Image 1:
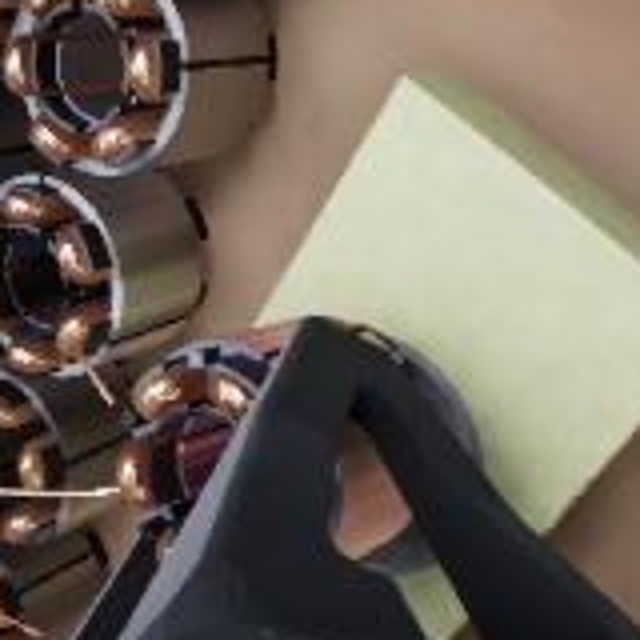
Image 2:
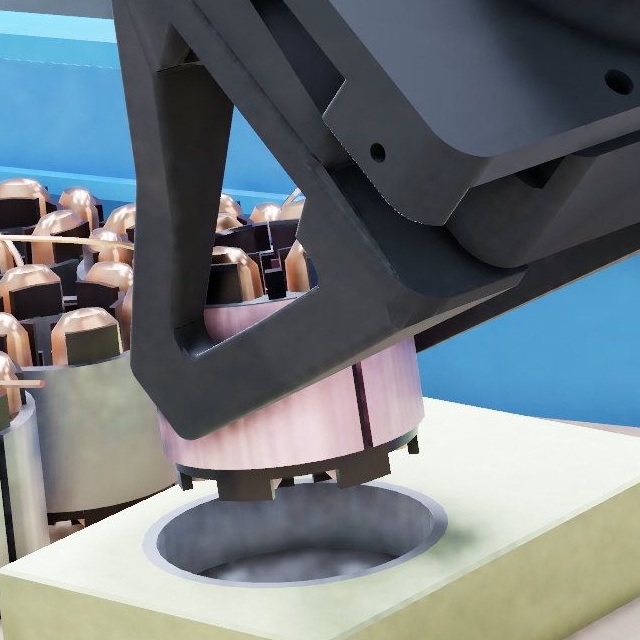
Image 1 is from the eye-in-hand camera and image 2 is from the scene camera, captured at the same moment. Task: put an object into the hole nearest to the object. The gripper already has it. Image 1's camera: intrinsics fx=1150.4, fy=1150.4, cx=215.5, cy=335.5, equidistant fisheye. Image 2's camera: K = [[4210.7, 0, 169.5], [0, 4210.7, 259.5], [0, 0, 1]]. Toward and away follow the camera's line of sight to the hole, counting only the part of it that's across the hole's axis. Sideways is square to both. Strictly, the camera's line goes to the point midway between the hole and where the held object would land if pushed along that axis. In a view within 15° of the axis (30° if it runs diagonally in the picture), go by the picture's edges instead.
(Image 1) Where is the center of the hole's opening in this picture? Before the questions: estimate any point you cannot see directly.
(363, 455)
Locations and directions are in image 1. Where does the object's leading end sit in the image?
(344, 428)
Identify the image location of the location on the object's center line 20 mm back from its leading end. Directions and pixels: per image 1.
(266, 459)
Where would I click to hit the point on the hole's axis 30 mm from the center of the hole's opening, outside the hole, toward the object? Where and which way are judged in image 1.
(262, 522)
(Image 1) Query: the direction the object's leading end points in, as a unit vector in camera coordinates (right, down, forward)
[0.64, -0.15, 0.75]
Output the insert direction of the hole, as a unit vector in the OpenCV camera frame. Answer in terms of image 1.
[0.58, -0.24, 0.78]
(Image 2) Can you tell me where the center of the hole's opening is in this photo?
(294, 531)
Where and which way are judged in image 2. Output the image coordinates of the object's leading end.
(299, 465)
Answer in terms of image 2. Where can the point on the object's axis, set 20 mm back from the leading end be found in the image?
(278, 329)
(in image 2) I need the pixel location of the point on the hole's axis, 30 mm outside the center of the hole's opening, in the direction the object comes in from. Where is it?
(276, 328)
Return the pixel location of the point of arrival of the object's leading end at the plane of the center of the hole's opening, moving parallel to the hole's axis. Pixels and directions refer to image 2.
(303, 513)
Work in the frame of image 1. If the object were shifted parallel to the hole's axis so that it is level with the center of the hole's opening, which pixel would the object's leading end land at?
(366, 415)
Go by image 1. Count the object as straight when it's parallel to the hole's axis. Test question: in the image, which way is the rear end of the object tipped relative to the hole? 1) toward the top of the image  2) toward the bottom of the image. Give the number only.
1
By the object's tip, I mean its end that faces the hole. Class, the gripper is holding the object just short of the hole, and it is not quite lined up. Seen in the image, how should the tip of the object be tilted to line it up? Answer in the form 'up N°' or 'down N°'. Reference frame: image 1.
up 6°
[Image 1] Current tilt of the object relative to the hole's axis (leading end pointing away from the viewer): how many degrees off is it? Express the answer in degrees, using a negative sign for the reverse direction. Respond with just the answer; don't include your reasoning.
-1
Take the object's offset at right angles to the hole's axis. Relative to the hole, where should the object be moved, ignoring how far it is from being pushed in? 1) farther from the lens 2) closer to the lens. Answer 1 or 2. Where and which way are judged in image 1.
1
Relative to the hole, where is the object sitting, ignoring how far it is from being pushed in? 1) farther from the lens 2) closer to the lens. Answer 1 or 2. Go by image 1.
2
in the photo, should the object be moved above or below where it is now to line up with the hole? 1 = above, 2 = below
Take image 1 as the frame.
2
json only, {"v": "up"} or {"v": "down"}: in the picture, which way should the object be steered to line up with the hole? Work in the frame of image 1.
{"v": "down"}
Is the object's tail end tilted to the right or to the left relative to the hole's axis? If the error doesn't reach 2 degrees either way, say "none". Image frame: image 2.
left
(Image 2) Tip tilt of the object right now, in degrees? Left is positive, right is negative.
-4°
